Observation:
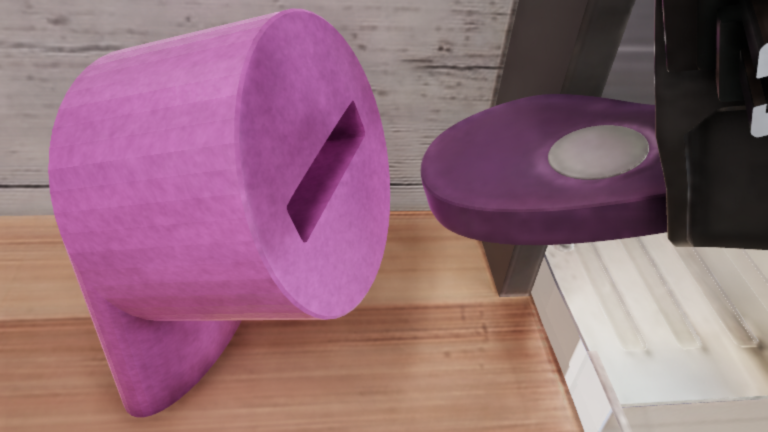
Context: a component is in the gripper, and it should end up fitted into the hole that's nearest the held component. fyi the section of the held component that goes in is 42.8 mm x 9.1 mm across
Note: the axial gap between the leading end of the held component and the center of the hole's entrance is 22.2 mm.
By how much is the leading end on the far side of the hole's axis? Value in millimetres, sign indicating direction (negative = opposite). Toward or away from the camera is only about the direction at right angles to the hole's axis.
3

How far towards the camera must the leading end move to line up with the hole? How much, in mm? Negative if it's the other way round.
3

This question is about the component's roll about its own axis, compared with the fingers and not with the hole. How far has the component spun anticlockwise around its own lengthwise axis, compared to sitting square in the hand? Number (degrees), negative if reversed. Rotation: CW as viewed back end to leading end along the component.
0

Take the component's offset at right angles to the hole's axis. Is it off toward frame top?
No

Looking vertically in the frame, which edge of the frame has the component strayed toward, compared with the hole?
The bottom edge

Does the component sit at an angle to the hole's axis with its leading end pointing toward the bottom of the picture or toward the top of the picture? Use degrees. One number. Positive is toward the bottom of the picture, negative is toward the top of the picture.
-1

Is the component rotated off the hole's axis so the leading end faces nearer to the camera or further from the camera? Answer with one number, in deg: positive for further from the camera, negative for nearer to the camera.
1
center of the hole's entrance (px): (330, 165)
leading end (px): (427, 170)
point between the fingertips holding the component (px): (752, 168)
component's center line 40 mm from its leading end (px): (621, 154)
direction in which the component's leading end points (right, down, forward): [-0.91, 0.05, 0.42]
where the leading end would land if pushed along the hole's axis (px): (337, 180)
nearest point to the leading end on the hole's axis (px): (421, 154)
